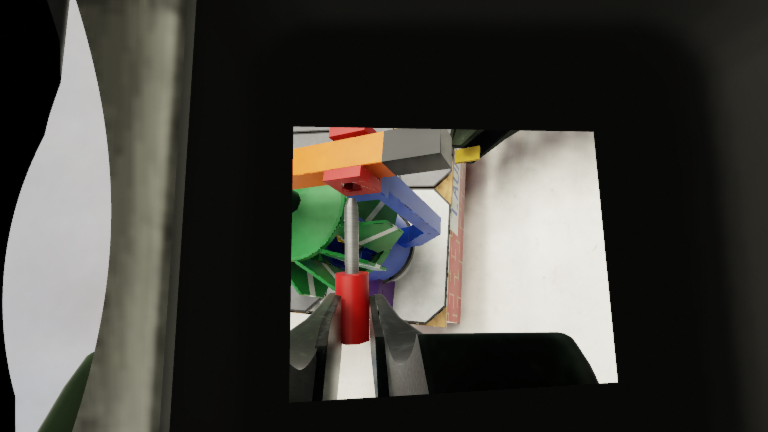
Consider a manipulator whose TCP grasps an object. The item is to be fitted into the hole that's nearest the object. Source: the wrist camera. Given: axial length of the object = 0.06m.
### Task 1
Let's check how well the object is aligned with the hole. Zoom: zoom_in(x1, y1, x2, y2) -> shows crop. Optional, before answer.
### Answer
zoom_in(290, 150, 400, 260)
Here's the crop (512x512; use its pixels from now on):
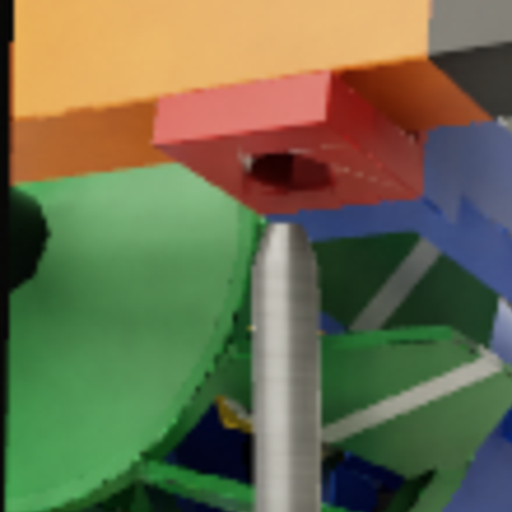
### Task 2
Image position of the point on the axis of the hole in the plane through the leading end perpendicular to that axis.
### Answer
[284, 212]
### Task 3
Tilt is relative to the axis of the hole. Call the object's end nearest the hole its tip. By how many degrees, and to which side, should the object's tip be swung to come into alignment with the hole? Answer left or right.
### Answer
7 degrees, right
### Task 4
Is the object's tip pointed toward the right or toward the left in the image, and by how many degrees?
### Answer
Toward the left, 7°
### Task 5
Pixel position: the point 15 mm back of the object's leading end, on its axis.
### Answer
[286, 386]
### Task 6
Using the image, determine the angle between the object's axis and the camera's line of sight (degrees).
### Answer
86
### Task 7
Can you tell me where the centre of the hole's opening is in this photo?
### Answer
[288, 172]
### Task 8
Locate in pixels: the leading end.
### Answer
[284, 223]
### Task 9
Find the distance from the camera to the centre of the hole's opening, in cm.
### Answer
15.5 cm
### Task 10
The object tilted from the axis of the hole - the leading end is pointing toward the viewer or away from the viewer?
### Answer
toward
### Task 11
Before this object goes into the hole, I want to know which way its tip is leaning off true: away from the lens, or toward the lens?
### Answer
Toward the lens
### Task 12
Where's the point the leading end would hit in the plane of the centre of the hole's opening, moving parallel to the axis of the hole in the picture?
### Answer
[288, 183]
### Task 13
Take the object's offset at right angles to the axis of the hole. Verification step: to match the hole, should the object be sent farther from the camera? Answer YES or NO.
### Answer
NO
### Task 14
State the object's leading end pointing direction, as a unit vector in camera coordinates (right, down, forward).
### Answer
[-0.01, -1.00, 0.03]
